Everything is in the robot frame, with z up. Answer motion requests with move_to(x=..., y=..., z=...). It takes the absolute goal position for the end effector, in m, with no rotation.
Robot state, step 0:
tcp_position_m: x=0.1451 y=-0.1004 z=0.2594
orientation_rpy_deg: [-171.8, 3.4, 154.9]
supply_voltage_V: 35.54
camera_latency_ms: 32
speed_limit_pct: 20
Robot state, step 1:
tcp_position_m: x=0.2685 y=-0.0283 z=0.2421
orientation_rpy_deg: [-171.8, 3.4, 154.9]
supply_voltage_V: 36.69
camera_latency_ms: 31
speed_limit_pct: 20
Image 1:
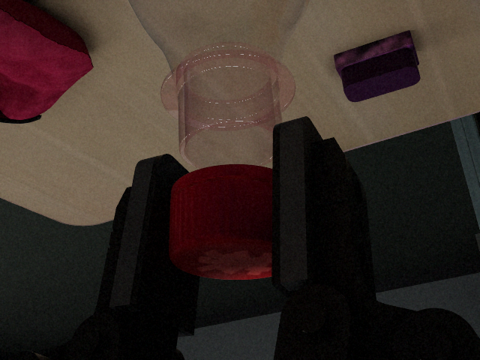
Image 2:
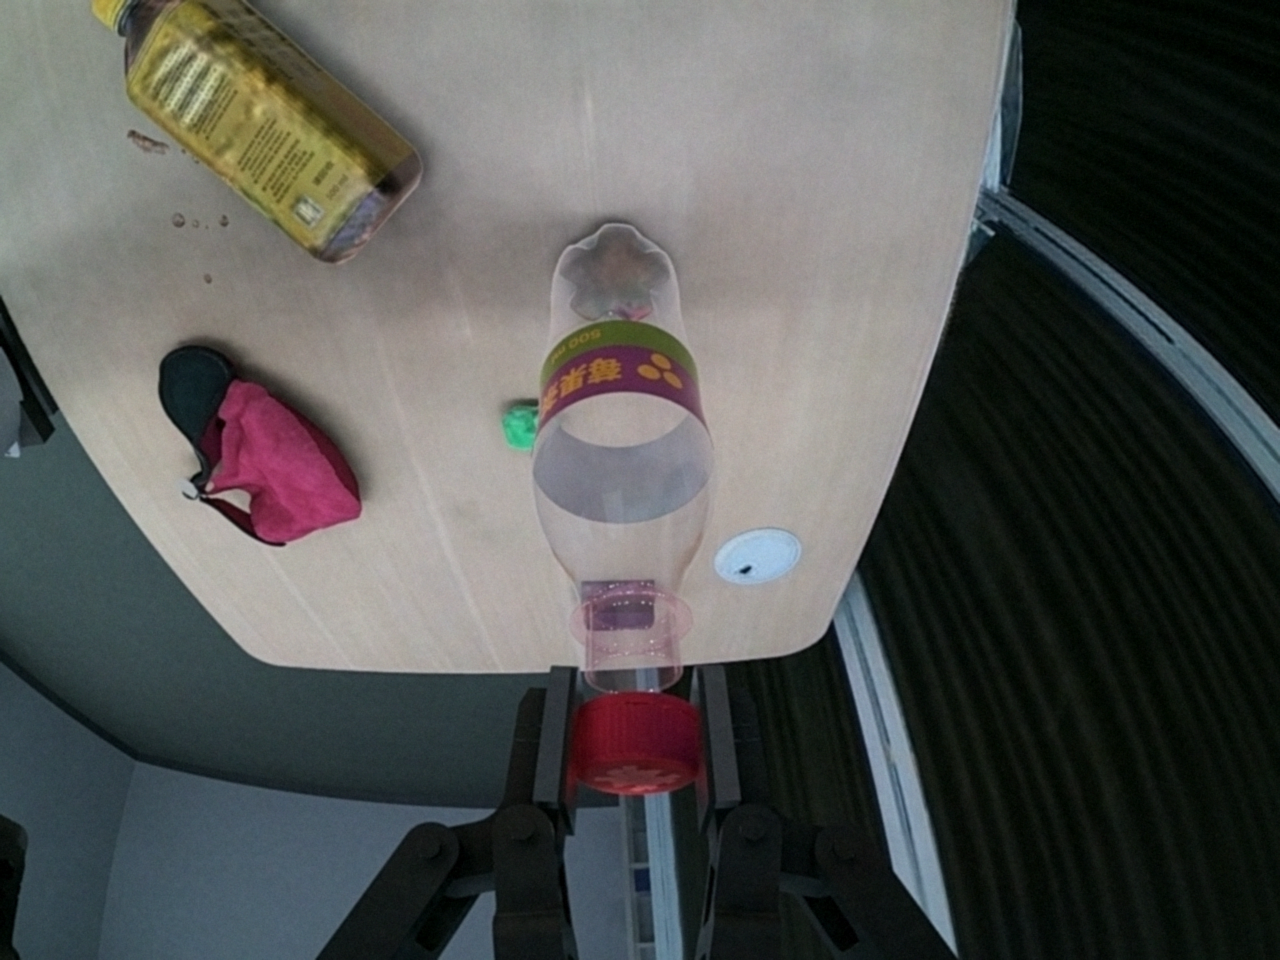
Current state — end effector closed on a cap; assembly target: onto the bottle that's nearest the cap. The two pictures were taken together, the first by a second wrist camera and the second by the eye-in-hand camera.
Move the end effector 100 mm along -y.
move_to(x=0.2685, y=-0.1283, z=0.2421)
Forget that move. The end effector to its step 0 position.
move_to(x=0.1451, y=-0.1004, z=0.2594)
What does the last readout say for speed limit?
20%
